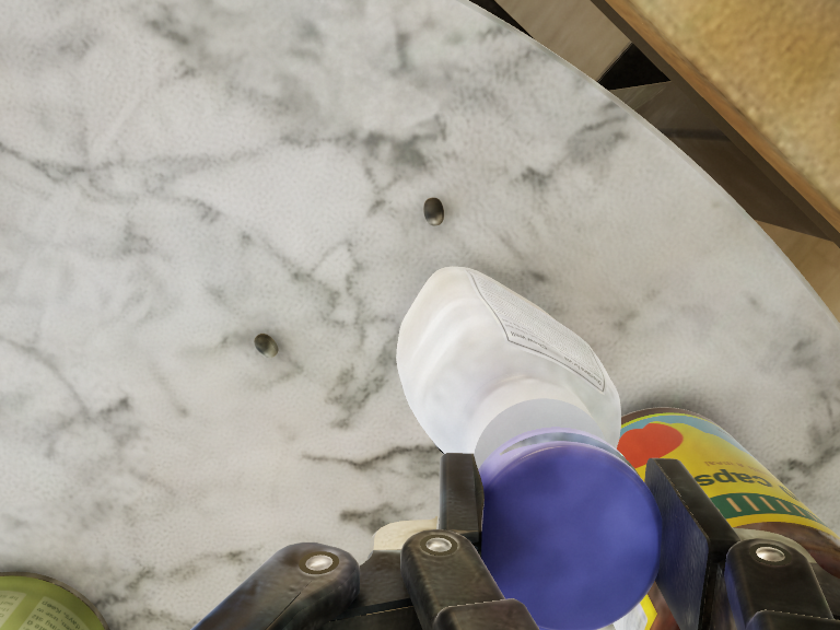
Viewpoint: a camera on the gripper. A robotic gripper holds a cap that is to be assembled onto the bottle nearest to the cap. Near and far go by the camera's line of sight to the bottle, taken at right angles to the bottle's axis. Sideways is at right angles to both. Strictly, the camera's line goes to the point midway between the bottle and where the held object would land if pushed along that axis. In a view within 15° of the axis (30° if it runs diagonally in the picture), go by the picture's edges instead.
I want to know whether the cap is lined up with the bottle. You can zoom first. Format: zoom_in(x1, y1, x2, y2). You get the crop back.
zoom_in(380, 230, 780, 630)
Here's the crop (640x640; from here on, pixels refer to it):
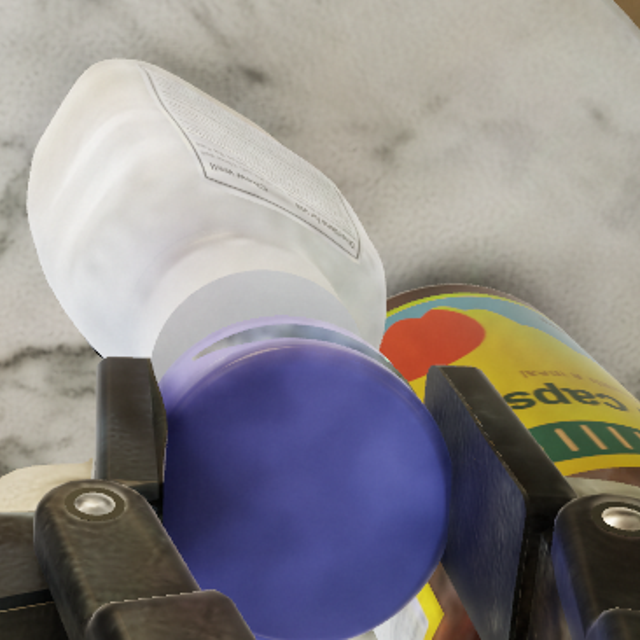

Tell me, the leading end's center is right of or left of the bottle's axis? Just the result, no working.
left

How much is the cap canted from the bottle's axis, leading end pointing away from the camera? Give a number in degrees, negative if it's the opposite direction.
7

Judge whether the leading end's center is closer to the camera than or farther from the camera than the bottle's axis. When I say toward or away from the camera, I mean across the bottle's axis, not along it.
closer

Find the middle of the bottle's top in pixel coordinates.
(258, 374)

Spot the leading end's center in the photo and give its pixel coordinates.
(281, 458)

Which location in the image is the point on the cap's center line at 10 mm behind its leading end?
(294, 488)

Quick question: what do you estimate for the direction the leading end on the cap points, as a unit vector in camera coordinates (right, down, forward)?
[0.01, -0.12, 0.99]

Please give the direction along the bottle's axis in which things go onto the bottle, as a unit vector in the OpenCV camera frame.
[-0.03, -0.24, 0.97]

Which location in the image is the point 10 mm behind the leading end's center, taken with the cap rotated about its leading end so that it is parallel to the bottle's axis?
(297, 496)

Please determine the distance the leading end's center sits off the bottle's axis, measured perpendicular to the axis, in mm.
3.3
